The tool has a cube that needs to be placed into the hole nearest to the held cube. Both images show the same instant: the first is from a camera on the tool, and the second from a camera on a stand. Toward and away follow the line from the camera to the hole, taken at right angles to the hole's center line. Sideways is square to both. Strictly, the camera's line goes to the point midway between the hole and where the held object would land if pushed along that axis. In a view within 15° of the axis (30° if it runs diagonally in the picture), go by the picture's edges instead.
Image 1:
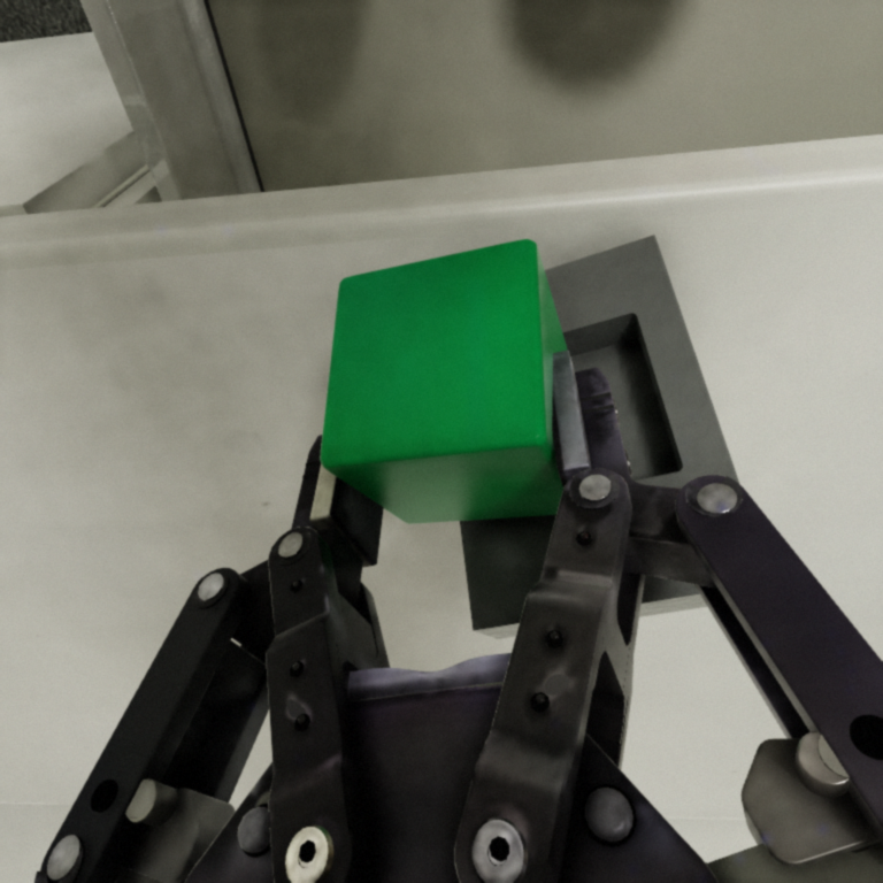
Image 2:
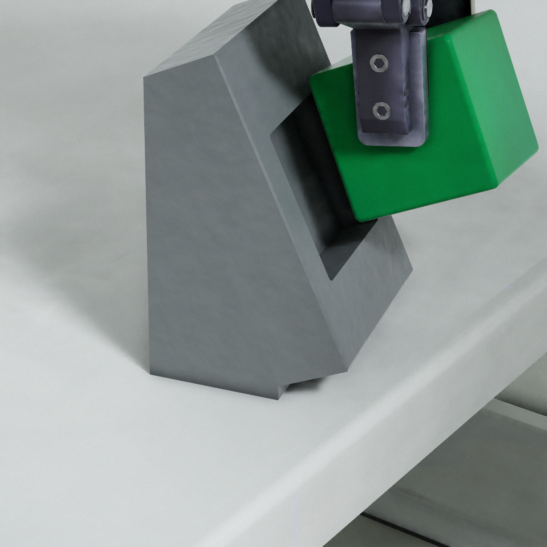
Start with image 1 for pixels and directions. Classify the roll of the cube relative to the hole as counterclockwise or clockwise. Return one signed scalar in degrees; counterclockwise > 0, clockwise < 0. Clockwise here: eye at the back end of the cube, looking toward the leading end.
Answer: -8
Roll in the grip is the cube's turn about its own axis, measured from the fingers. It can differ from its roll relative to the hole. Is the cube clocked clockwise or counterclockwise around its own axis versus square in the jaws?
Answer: clockwise
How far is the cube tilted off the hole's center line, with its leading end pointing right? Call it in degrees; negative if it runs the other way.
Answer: -1
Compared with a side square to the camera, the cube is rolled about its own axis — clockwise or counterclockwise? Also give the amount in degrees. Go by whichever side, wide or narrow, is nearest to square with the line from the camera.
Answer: 31° clockwise
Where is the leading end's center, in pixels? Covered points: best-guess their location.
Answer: (487, 436)
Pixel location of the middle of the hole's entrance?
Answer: (568, 408)
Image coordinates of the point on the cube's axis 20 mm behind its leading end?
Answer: (467, 407)
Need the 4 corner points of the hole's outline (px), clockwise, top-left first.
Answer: (474, 358), (636, 311), (684, 470), (497, 510)
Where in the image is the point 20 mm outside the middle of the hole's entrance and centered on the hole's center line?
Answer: (555, 376)
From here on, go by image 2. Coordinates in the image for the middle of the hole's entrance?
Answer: (326, 179)
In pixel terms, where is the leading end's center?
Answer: (358, 134)
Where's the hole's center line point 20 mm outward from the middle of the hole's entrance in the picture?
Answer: (382, 164)
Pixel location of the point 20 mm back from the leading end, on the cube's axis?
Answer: (412, 118)
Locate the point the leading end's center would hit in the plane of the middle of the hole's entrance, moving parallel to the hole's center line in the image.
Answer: (343, 138)
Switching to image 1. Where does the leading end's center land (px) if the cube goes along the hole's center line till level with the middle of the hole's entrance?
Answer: (493, 443)
